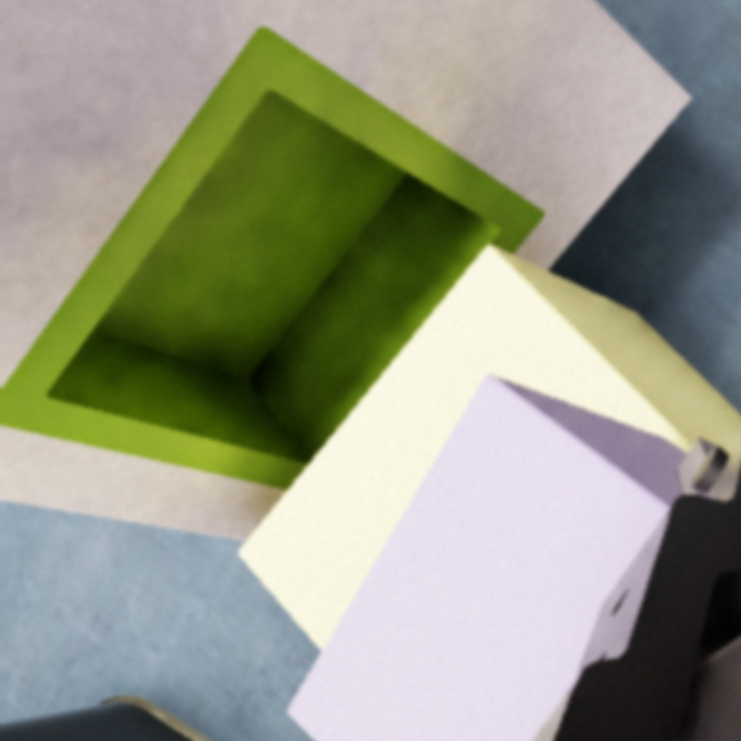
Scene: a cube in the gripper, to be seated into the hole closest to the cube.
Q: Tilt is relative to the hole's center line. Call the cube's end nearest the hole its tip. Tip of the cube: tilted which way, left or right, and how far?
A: 11° to the left
